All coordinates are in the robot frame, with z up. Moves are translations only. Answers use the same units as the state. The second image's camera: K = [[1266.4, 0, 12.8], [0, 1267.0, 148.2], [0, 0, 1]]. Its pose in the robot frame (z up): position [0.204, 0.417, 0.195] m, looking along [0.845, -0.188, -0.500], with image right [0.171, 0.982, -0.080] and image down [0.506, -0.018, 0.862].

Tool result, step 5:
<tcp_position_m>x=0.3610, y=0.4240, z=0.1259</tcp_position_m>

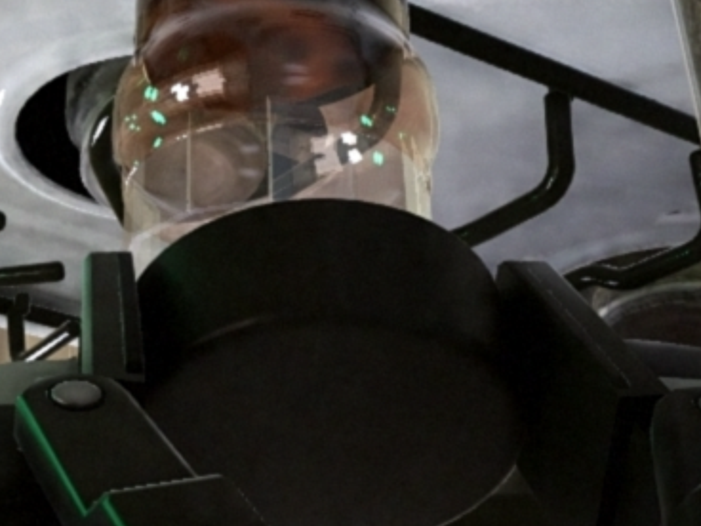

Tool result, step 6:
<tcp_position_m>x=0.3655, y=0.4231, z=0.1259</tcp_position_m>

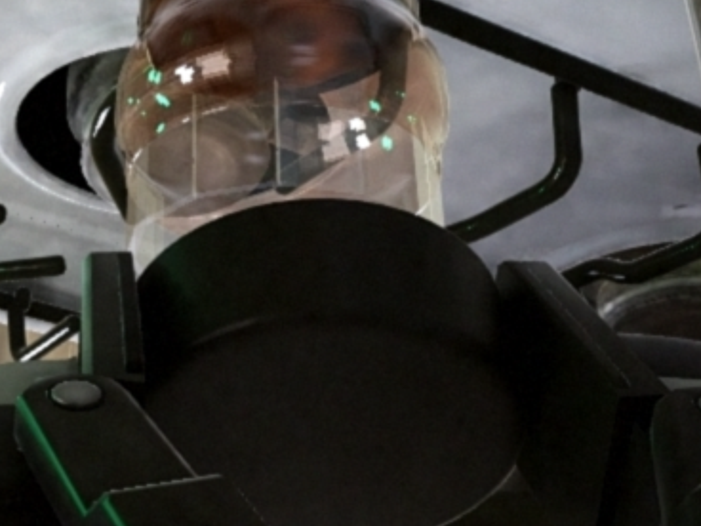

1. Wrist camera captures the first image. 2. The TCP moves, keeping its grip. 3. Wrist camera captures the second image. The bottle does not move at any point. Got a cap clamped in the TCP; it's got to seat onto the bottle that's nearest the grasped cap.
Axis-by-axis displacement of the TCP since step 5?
x=0.0045, y=-0.0009, z=0.0000

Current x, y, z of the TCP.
x=0.3655, y=0.4231, z=0.1259

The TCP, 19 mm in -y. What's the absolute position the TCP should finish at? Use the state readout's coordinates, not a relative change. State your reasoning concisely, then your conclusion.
Now at x=0.3655, y=0.4231, z=0.1259
Move by x=0.0000, y=-0.0190, z=0.0000
x: 0.3655 + 0.0000 = 0.3655
y: 0.4231 - 0.0190 = 0.4041
z: 0.1259 + 0.0000 = 0.1259
Final answer: x=0.3655, y=0.4041, z=0.1259
